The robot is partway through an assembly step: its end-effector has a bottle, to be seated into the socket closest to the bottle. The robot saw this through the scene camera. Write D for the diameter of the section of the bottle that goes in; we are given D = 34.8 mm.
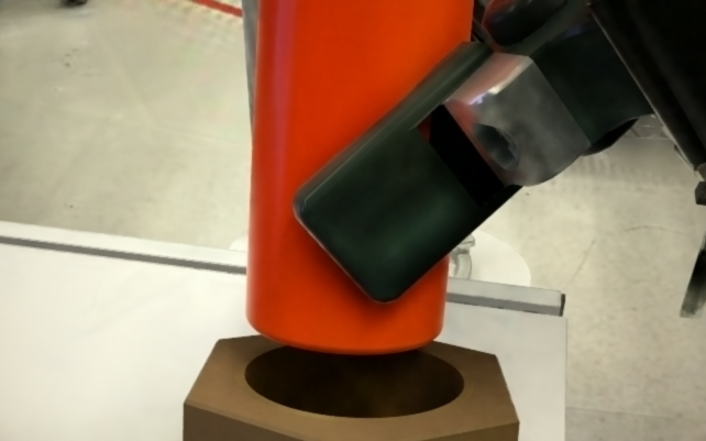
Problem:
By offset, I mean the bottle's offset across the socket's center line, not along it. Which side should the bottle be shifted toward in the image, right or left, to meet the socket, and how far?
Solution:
Right, 2 mm

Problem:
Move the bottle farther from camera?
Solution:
No
